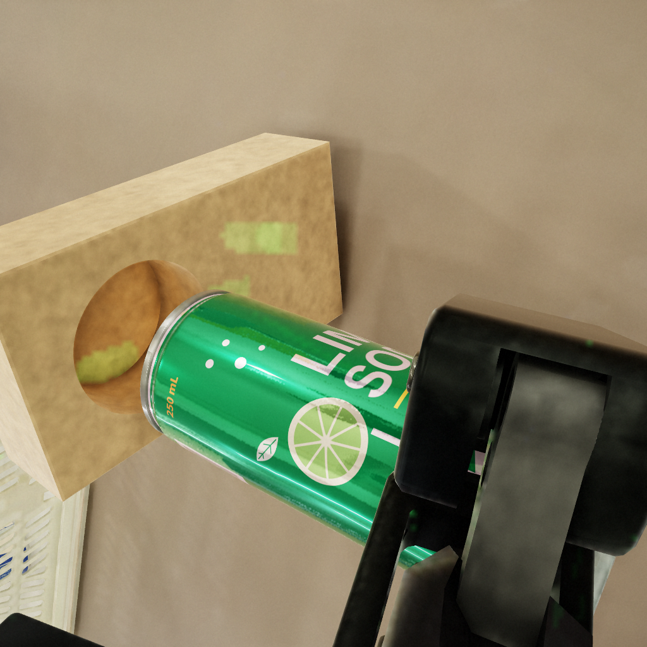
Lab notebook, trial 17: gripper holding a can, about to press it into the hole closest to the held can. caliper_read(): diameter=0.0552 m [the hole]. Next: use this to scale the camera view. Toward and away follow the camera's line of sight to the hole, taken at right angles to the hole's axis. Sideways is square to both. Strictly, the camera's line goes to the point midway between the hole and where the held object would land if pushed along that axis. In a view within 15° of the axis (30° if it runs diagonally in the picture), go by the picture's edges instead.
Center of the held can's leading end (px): (198, 362)
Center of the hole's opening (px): (147, 338)
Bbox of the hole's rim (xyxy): [73, 260, 209, 414]
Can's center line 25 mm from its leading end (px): (256, 389)
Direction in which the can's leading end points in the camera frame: [-0.82, -0.31, 0.48]
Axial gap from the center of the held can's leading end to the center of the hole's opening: 21.5 mm
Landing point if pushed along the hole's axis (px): (158, 343)
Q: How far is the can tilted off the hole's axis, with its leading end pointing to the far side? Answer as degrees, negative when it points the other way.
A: -8
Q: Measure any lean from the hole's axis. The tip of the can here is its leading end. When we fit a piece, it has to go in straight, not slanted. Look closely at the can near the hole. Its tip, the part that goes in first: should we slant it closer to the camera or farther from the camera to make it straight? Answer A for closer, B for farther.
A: B
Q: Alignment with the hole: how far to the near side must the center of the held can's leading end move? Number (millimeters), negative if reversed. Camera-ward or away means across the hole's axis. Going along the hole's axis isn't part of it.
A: +5.2
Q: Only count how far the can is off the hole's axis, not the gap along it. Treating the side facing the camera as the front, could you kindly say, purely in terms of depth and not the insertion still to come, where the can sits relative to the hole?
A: Behind it
